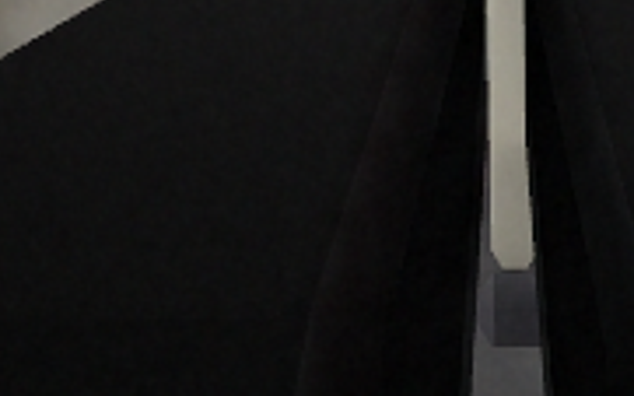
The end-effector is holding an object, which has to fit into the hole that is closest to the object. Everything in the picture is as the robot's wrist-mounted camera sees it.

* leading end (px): [514, 252]
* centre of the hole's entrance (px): [517, 308]
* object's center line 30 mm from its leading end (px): [516, 55]
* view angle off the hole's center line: 39°
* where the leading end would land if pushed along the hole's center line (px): [514, 268]
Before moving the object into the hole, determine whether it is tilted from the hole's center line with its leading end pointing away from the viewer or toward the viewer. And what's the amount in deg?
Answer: away, 11°
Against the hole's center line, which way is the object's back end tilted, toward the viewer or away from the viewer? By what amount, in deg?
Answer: toward, 11°
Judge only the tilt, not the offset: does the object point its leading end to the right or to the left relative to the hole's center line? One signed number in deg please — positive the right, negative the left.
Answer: -1
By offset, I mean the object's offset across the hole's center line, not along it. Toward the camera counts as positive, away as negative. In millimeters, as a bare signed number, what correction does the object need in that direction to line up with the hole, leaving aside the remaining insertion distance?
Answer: 4.5
